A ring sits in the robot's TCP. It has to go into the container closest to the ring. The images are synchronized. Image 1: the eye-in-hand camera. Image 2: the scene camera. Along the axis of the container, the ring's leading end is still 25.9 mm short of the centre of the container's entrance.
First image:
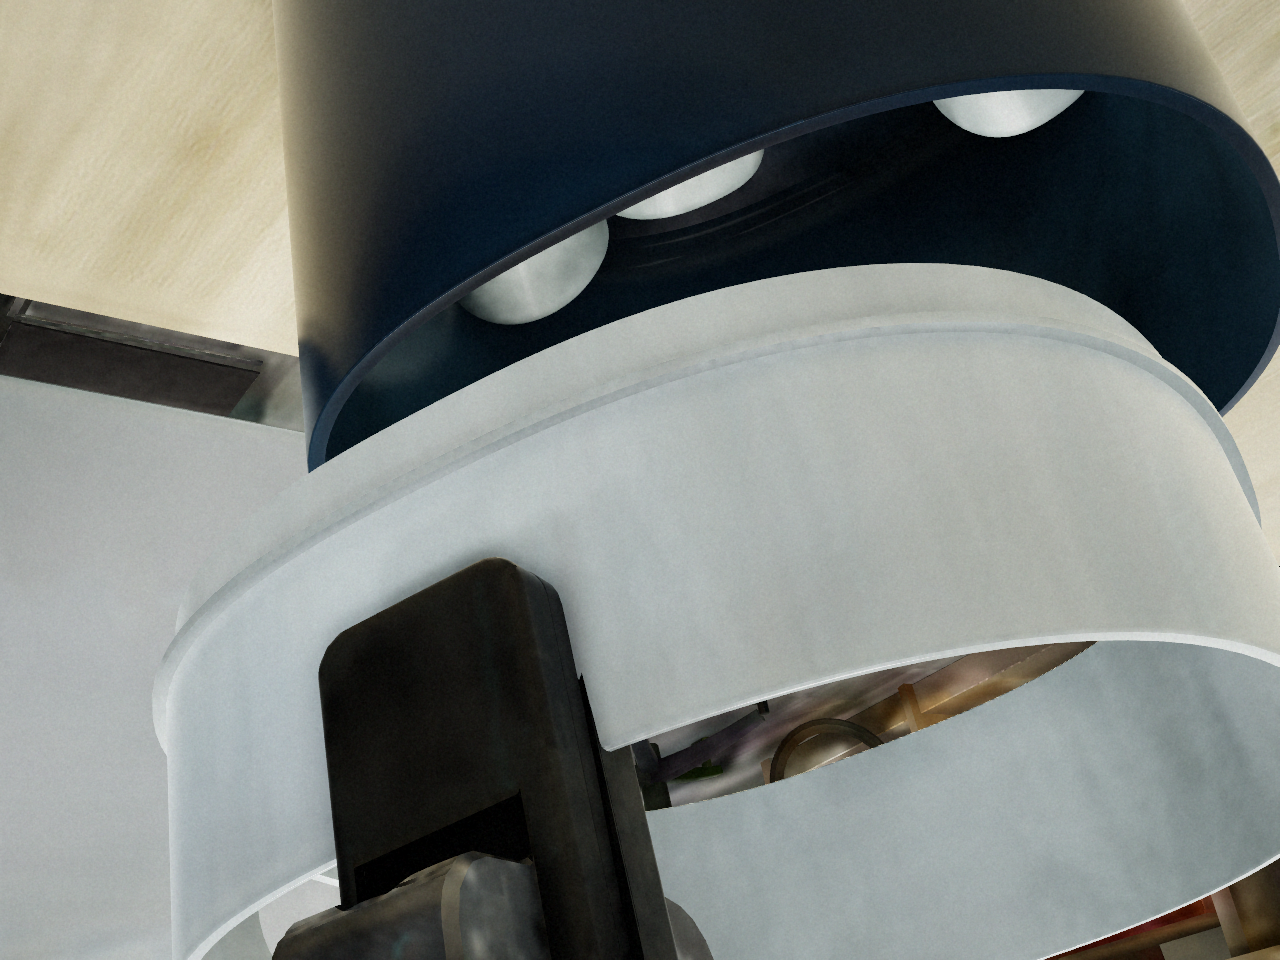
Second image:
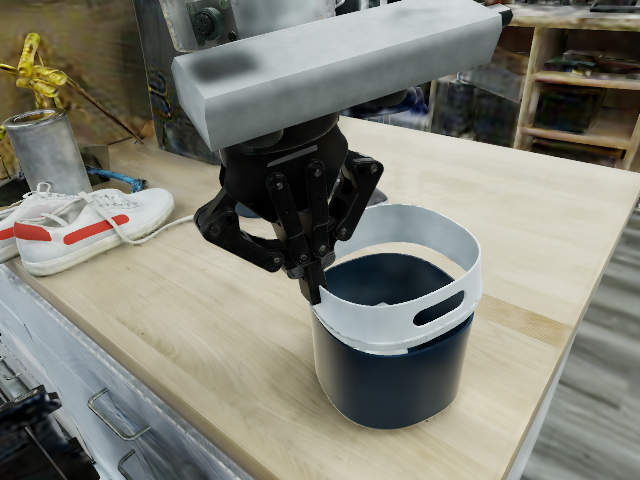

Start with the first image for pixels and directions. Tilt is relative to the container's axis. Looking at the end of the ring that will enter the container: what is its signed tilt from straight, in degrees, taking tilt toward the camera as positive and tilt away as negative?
-5.9°

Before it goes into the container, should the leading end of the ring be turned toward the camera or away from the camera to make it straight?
toward

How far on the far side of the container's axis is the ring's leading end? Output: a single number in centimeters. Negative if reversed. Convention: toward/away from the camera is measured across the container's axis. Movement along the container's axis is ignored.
-0.65

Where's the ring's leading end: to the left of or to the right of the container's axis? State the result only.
Left

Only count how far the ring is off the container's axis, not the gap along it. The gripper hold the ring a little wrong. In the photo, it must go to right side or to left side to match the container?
Right side
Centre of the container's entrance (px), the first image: (815, 437)
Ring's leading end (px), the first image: (719, 620)
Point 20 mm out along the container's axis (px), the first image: (852, 560)
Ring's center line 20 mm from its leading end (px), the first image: (753, 758)
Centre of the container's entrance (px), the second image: (388, 297)
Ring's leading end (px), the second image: (389, 288)
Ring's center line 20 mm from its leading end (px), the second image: (387, 268)
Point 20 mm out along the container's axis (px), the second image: (389, 279)
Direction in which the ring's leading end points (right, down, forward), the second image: [0.14, 0.84, 0.53]
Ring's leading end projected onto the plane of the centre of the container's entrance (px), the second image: (388, 312)
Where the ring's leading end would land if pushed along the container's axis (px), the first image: (678, 454)

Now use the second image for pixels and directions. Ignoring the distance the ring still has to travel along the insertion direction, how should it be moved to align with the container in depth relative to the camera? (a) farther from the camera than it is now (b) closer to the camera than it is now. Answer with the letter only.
a
